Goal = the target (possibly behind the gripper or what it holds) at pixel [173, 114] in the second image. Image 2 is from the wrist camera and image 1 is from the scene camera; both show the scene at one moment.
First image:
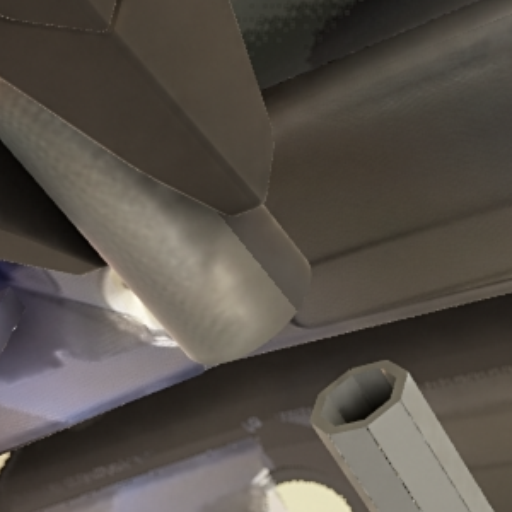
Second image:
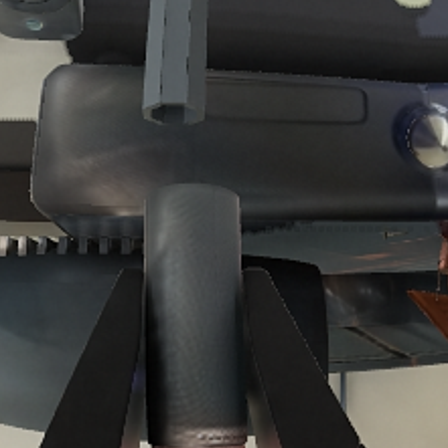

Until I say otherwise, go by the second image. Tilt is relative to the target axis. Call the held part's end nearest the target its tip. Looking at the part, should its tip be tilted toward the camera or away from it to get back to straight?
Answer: toward
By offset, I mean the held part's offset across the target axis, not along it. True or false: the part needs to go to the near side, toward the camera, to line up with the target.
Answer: False
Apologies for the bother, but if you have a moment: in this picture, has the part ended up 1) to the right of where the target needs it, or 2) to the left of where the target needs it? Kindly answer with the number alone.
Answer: 1
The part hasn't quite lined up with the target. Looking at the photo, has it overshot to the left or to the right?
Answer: It has overshot to the right.
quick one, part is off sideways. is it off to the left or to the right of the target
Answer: to the right
